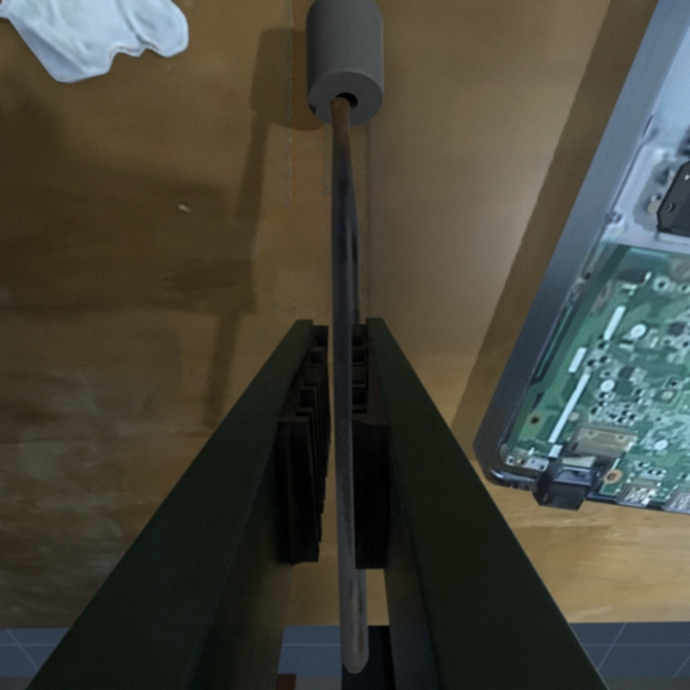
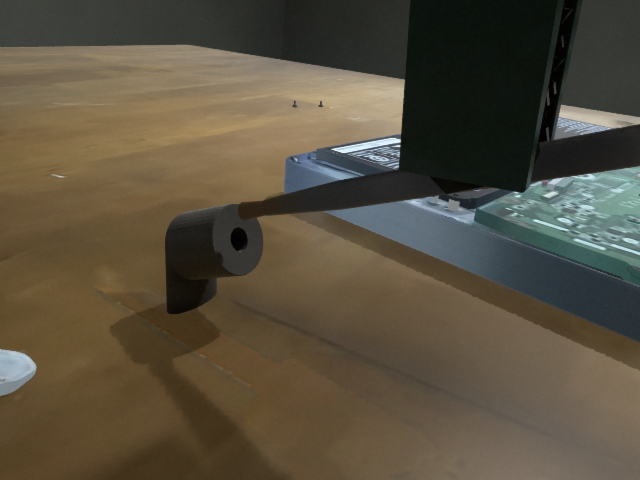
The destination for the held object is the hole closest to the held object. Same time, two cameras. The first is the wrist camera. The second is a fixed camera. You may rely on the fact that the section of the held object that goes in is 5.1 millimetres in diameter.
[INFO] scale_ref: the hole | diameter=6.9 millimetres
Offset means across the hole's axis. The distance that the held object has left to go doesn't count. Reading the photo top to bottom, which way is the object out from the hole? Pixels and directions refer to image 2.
Toward the top

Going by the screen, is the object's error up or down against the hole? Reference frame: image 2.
The error is up on the screen.

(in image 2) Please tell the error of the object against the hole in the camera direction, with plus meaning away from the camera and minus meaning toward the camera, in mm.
-3 mm

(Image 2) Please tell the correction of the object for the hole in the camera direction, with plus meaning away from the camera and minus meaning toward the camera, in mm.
+3 mm
